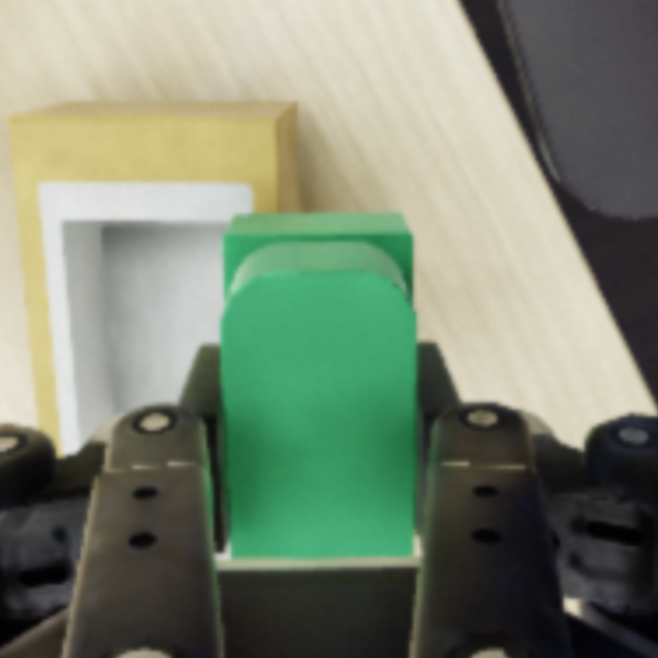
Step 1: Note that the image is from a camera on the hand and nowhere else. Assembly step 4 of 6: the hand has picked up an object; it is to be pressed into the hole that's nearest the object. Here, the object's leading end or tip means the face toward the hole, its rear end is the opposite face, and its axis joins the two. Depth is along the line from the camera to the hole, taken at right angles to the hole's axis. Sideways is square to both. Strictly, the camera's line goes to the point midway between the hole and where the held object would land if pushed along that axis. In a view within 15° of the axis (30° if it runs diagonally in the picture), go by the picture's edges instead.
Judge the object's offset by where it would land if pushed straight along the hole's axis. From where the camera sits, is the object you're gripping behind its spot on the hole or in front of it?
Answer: In front
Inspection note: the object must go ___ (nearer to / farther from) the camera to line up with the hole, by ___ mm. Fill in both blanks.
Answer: Farther from, 16.6 mm
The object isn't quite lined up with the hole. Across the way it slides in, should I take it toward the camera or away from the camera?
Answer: away
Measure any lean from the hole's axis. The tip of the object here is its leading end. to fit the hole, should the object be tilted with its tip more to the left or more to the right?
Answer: right
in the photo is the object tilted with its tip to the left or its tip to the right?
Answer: left
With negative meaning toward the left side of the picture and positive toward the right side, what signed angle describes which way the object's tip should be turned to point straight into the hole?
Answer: +3.8°
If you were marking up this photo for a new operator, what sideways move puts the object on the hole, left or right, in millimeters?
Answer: Left, 28.6 mm
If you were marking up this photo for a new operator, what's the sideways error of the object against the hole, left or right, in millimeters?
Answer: Right, 28.6 mm
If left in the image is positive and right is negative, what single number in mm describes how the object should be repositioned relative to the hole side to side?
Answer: +28.6 mm
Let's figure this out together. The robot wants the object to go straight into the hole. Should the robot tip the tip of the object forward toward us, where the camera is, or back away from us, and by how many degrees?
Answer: Forward toward us, 3.2 degrees.
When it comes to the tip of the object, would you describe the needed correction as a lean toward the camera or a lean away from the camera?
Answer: Toward
